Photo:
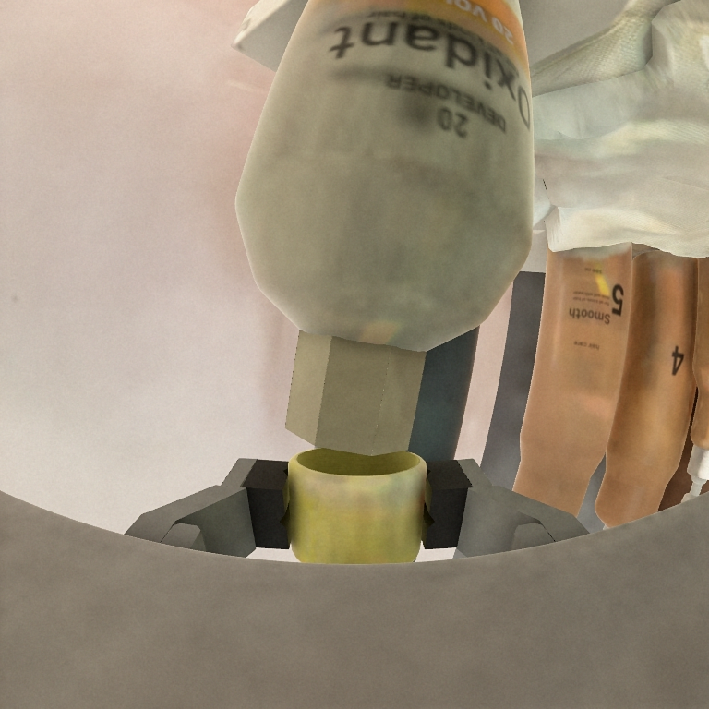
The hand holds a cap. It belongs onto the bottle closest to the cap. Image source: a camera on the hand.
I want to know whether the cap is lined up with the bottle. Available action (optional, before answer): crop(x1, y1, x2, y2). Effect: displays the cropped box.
crop(230, 370, 490, 630)
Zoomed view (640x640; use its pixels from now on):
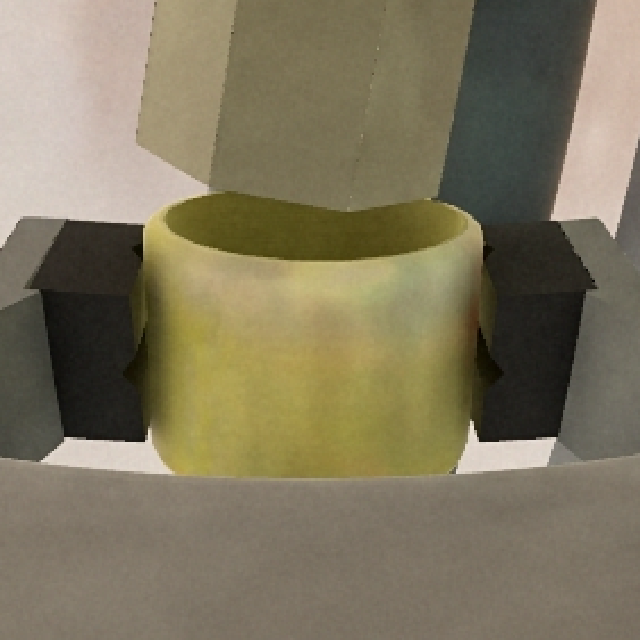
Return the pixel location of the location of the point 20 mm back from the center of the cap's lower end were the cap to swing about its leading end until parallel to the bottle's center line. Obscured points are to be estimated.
[282, 386]
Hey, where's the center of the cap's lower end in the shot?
[313, 217]
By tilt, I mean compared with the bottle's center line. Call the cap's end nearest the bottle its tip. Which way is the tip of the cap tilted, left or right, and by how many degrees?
Left, 8.8 degrees
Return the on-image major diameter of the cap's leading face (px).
341 px
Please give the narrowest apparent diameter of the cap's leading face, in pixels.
84 px
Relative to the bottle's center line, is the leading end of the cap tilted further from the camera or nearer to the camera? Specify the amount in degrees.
further, 5.3°
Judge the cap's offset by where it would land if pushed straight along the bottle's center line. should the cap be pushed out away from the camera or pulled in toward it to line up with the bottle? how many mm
pulled in toward the camera, 6 mm
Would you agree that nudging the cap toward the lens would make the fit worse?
No
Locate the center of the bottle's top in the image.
[290, 155]
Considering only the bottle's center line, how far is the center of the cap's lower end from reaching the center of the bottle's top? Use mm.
7 mm
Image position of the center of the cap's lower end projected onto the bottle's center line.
[277, 231]
